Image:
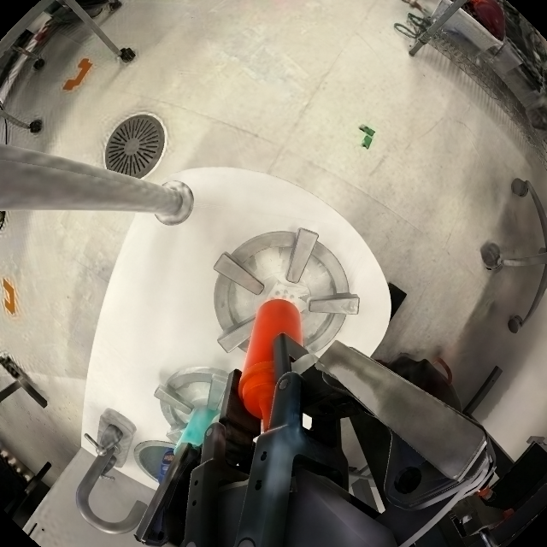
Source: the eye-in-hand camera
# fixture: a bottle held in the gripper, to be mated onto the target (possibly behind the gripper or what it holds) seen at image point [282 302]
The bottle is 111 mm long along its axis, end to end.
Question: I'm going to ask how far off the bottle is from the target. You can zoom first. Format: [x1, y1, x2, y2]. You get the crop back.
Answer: [220, 260, 360, 400]
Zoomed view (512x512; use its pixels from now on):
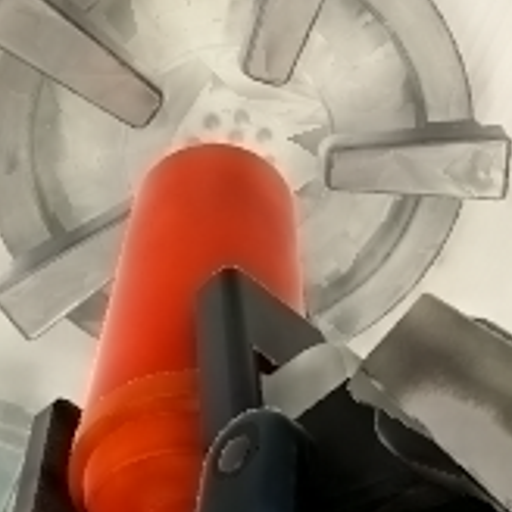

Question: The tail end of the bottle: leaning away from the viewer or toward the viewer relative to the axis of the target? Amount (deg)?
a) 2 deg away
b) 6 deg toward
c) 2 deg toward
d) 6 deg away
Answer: d

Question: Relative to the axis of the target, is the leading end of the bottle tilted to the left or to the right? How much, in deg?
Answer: right, 3 deg

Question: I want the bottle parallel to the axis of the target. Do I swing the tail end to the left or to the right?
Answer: right

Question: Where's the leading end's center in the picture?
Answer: [214, 215]

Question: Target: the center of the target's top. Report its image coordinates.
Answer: [229, 156]

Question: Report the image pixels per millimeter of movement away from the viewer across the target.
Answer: 3.7

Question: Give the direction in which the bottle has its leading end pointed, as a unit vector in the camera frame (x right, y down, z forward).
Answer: [0.03, -0.29, 0.96]

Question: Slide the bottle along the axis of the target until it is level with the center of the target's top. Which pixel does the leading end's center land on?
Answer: [210, 165]
